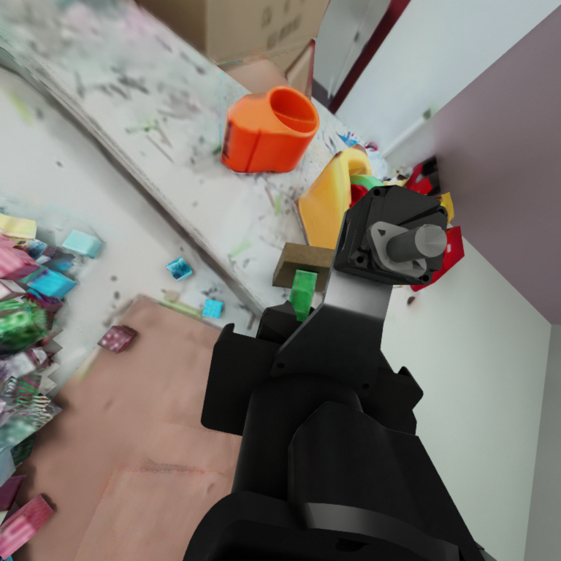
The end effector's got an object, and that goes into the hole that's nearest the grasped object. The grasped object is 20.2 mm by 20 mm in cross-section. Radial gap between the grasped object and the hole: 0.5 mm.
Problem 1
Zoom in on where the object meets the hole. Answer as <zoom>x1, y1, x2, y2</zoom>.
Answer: <zoom>260, 240, 360, 340</zoom>
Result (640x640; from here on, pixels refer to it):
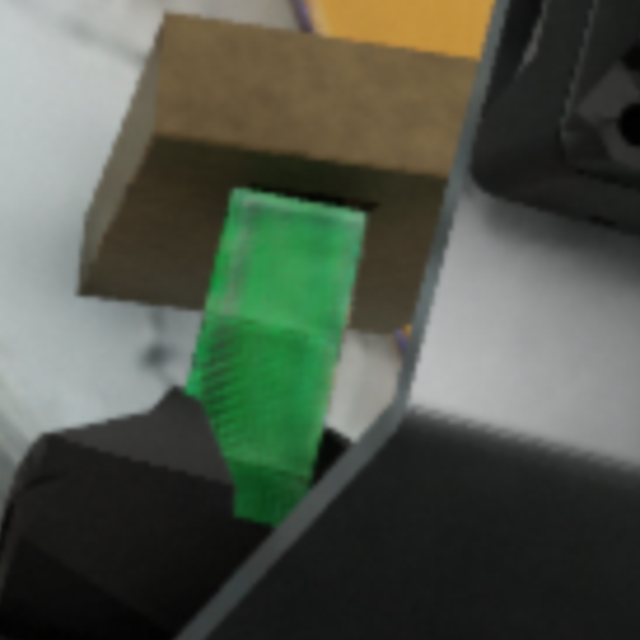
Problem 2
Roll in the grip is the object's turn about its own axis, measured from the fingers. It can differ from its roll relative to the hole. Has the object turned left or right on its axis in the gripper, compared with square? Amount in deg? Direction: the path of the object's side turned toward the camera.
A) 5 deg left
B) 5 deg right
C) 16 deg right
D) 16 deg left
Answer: D
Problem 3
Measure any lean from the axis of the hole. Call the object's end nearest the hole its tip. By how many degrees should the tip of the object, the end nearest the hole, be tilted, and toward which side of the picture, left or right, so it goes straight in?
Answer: 8° to the left
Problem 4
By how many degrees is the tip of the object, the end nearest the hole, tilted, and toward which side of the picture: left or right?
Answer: 8° to the right
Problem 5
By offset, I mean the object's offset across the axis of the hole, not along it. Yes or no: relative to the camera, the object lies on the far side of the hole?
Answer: No
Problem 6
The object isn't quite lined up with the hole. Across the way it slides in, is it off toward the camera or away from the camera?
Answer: toward
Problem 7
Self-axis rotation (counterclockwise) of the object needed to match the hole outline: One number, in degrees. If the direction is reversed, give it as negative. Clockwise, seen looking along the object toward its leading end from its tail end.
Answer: -16
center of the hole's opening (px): (297, 211)
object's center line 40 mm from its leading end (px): (244, 472)
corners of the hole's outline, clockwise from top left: (248, 184), (380, 202), (341, 235), (221, 218)
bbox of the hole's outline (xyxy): [221, 184, 380, 235]
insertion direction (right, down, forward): [0.10, -0.97, 0.23]
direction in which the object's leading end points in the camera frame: [0.24, -0.94, 0.23]
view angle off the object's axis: 73 deg
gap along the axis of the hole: 4 mm
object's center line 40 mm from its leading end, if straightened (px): (281, 478)
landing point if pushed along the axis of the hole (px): (302, 195)
